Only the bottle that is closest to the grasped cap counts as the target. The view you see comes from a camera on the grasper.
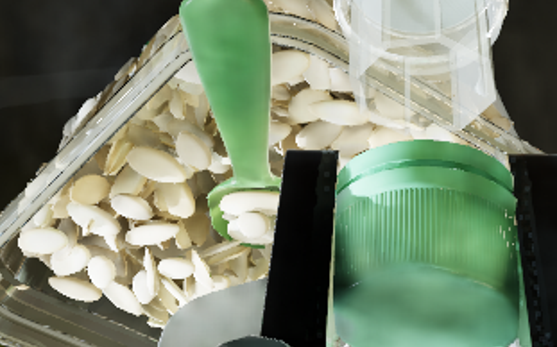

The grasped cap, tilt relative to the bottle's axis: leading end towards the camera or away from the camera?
towards
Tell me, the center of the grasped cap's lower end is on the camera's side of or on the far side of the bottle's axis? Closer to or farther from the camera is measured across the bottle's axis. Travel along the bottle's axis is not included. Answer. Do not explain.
far side
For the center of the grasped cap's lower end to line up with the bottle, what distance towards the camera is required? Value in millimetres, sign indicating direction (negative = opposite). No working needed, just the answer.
7.1
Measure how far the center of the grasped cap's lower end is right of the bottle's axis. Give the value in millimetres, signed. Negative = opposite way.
-0.1
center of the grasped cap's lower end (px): [424, 193]
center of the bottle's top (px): [422, 87]
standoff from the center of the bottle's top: 12.8 mm
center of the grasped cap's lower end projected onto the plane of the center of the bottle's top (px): [422, 121]
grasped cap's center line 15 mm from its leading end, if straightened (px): [427, 289]
